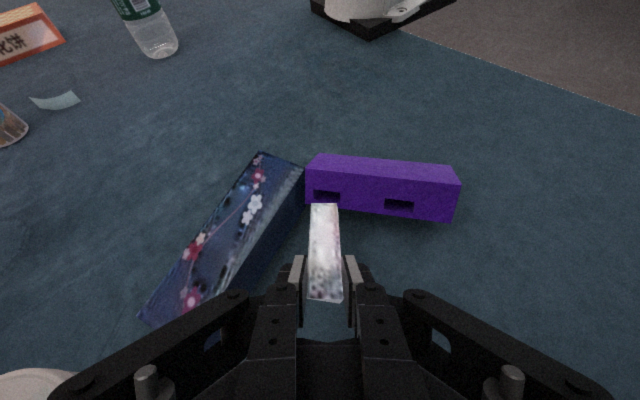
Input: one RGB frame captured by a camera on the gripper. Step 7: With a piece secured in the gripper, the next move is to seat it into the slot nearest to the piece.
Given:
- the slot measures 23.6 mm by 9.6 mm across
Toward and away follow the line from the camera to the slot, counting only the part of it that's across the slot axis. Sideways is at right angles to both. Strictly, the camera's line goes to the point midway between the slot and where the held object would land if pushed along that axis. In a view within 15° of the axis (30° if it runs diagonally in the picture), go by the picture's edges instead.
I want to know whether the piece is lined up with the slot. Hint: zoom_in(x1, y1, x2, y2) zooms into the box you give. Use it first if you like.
zoom_in(240, 160, 370, 290)
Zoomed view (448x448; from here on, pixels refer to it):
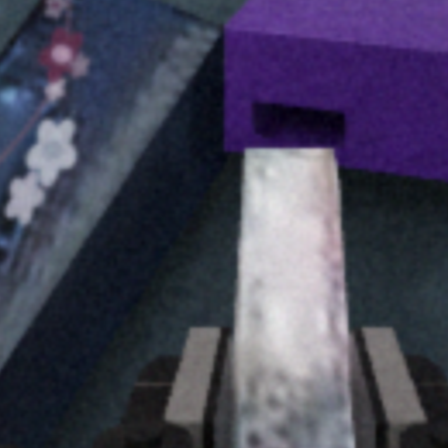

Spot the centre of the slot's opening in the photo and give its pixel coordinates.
[298, 124]

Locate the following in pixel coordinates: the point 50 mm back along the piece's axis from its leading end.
[290, 337]

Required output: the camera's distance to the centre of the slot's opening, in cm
22.4 cm

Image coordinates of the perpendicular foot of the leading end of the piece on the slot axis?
[280, 158]

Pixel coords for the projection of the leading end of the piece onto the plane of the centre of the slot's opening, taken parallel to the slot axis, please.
[308, 125]

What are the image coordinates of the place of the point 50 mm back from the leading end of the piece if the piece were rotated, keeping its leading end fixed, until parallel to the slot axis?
[225, 283]

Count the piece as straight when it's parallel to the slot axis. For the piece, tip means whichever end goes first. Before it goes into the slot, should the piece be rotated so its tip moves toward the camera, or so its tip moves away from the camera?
It should be rotated so its tip moves away from the camera.

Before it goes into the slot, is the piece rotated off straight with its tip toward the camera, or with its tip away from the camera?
It's rotated with its tip toward the camera.

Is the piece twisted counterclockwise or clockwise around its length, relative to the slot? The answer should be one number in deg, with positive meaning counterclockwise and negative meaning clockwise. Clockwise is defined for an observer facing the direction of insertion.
1

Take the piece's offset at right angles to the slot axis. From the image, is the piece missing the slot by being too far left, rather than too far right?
No

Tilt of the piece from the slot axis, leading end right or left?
Left

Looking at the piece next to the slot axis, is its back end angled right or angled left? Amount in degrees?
Right, 18 degrees

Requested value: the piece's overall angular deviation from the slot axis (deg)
19 degrees
